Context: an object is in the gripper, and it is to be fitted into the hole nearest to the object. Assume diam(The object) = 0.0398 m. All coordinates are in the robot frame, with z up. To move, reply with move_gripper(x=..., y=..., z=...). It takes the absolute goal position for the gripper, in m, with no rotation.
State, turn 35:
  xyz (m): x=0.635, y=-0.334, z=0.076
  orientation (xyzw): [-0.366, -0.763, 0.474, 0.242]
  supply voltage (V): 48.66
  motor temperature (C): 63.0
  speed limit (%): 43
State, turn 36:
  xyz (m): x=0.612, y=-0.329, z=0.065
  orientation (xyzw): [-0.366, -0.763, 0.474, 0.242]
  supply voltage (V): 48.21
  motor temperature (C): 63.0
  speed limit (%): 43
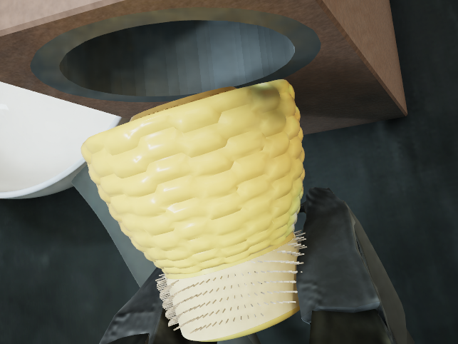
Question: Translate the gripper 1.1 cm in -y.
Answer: move_gripper(x=0.612, y=-0.340, z=0.065)
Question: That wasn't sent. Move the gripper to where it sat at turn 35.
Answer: move_gripper(x=0.635, y=-0.334, z=0.076)
